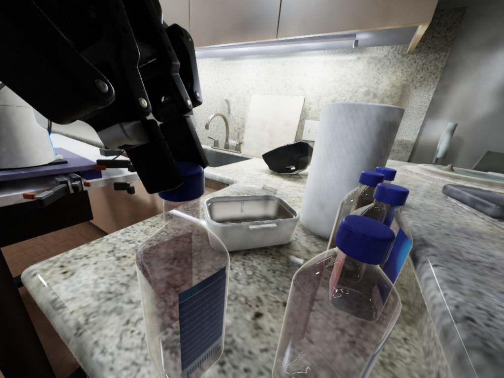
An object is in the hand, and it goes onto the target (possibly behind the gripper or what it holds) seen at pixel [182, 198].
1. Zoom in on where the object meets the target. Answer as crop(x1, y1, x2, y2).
crop(130, 140, 230, 240)
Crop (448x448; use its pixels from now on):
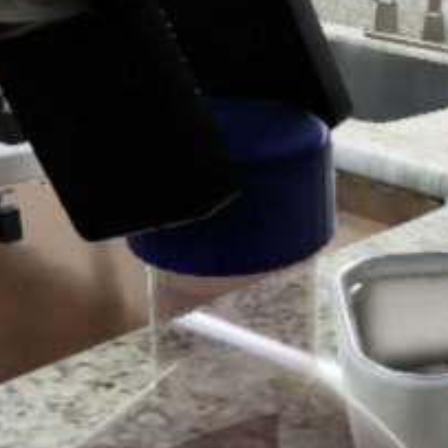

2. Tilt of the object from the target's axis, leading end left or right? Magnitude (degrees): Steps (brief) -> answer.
Leading end at (234, 227)
10 mm back along its center line: (230, 168)
If it were straight, that would be at (233, 166)
The difference has a component of 2.4 px left
At about 7.0 px/mm, that's 2.4 / 7.0 = 0.3 mm
Its top leans asin(0.3 / 10) = 2° that way, so its leading end points right
Answer: Right, 2°

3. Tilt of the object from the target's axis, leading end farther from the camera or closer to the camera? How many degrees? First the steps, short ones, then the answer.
Leading end at (234, 227)
10 mm back along its center line: (230, 168)
If it were straight, that would be at (233, 166)
The difference has a component of 2.0 px closer to the camera
At about 1.96 px/mm, that's 2.0 / 1.96 = 1.0 mm
Its top leans asin(1.0 / 10) = 6° that way, so its leading end points farther from the camera
Answer: Farther, 6°

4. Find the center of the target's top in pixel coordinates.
(236, 259)

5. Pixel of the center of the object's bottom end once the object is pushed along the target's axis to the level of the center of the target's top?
(235, 260)

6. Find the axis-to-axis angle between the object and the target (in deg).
6°
